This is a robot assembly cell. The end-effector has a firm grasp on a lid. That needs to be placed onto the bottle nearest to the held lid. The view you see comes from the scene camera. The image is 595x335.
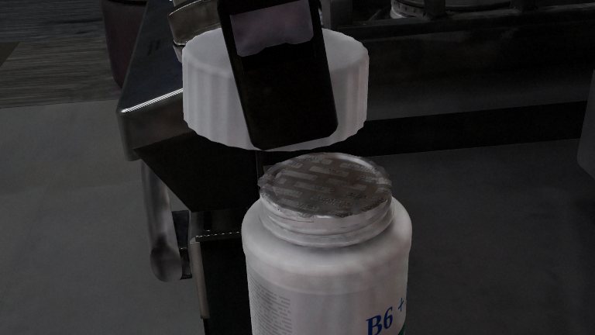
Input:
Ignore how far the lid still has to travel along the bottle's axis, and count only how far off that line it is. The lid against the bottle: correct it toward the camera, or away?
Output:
away
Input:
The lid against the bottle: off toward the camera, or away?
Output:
toward the camera
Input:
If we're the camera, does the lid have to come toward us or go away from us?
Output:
away from us
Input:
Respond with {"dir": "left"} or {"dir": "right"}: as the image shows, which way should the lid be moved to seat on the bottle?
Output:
{"dir": "right"}
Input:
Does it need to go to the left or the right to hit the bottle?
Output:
right
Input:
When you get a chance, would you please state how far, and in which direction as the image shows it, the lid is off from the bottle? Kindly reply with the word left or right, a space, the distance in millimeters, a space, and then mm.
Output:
left 13.8 mm
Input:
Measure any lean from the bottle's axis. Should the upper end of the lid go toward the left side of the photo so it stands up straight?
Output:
Yes
